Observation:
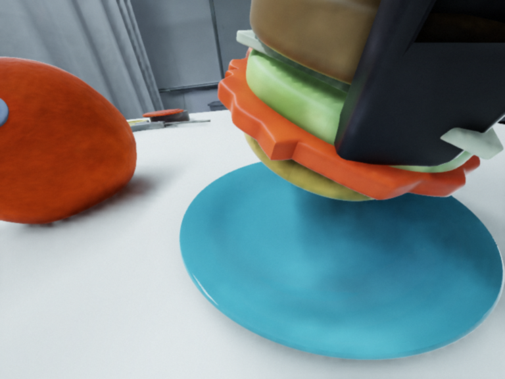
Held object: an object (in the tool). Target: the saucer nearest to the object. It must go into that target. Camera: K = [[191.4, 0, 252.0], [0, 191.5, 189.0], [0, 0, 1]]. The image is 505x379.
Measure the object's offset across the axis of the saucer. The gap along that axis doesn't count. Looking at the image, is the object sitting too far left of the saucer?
No
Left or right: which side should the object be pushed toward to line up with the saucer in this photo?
left
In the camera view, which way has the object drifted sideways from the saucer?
To the right
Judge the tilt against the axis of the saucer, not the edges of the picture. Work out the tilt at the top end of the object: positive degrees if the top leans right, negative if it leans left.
+19°
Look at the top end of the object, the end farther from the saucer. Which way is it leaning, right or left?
Right
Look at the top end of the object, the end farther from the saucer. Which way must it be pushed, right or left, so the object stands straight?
Left
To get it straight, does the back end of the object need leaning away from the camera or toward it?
Away from the camera
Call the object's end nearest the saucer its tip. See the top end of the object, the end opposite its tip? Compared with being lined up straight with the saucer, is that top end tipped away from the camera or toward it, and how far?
Toward the camera, 15 degrees.
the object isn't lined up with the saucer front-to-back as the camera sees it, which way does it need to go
forward, toward the camera
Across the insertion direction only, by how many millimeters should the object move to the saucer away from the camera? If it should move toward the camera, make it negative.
-11.9 mm
